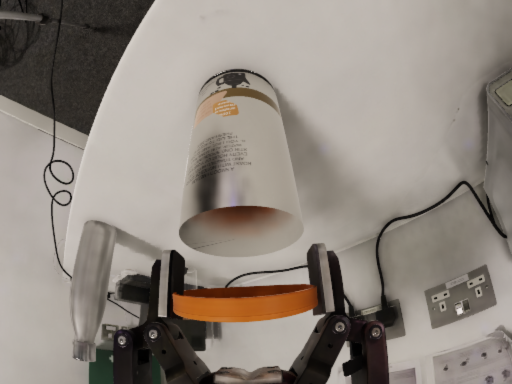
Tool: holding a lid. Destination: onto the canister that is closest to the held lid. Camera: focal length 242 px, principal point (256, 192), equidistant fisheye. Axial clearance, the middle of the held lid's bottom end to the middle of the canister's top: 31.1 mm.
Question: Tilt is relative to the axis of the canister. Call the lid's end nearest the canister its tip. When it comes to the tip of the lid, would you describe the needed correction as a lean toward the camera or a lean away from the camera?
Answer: Away
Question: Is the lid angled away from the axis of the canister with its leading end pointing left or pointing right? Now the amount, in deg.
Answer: 0°
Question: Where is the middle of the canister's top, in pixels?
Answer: (241, 237)
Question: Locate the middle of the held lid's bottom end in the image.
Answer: (244, 290)
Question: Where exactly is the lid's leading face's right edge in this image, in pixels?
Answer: (313, 284)
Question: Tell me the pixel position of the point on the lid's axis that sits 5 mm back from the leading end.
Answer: (245, 299)
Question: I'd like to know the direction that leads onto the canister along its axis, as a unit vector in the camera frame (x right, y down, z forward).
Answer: [-0.07, -0.83, 0.55]
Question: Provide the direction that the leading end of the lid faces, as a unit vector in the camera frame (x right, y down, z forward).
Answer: [-0.06, -0.94, 0.32]
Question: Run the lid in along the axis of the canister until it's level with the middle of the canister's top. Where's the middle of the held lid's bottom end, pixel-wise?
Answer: (241, 238)
